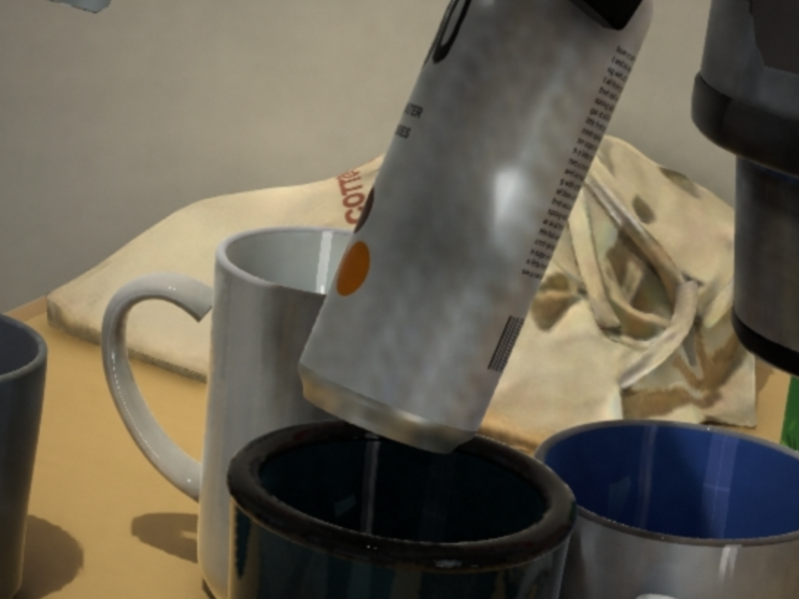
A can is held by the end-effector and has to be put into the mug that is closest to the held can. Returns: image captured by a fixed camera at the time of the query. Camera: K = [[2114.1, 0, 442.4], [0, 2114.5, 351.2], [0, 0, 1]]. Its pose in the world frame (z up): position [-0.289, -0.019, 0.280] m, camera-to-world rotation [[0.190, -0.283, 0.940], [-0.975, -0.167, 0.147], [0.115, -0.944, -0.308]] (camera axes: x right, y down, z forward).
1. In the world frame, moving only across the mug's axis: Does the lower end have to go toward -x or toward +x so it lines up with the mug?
+x
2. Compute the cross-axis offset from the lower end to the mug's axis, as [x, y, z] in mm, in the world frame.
[13.5, -7.0, 0.0]
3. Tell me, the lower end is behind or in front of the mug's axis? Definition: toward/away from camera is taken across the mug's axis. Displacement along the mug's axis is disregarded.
in front
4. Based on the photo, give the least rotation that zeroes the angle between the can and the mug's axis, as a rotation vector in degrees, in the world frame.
[-13, -15, 0]
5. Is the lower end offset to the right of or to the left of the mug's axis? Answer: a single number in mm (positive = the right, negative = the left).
-9.2
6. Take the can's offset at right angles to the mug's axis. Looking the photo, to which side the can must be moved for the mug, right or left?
Right
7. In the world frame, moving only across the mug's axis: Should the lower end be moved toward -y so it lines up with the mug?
yes
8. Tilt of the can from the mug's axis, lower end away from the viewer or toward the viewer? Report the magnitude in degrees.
toward, 13.1°
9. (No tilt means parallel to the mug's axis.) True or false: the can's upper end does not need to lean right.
true
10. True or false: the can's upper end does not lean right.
false
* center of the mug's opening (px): (402, 481)
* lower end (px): (377, 423)
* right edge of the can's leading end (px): (452, 453)
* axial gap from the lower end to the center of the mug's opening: 21.4 mm
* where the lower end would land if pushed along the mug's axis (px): (369, 493)
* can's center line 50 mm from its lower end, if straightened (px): (396, 255)
